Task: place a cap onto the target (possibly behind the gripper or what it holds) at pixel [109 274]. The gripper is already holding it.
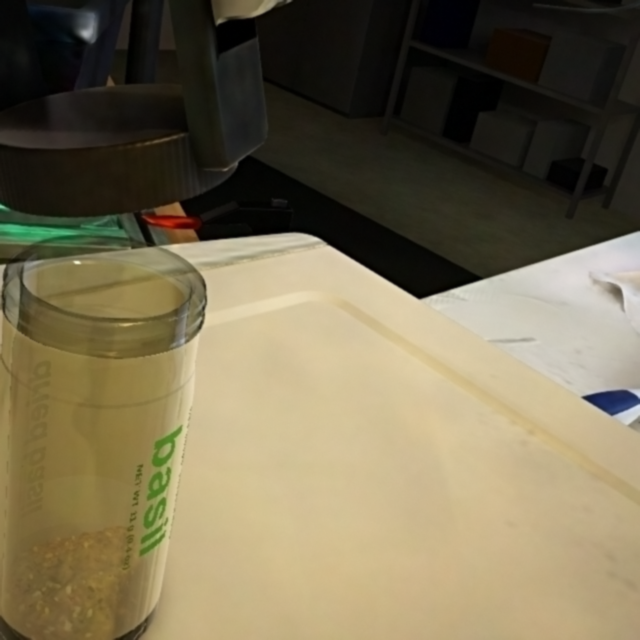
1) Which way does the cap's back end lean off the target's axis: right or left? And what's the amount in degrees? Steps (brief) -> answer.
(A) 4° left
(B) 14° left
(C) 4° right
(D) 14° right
Lower end at x=117, y=173
10 mm back along its center line: x=109, y=126
If it were straight, that would be at x=121, y=127
The difference has a component of 12.6 px left
At about 5.01 px/mm, that's 12.6 / 5.01 = 2.5 mm
Its back end leans asin(2.5 / 10) = 14° that way, so its lower end points right
=> B
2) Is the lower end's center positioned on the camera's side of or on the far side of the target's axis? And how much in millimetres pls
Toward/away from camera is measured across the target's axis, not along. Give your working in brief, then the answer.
Lower end at x=117, y=173, target at x=109, y=274
Gap along the axis ≈ 25.8 mm
Pushed straight on, it lands at x=106, y=281
Its miss has a component of 6.6 px towards the camera
Scale that way ≈ 2.0 px/mm
Offset = 6.6 / 2.0 = 3.3 mm
=> 3.3 mm to the camera's side
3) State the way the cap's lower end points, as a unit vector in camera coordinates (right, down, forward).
[0.05, 0.88, 0.48]
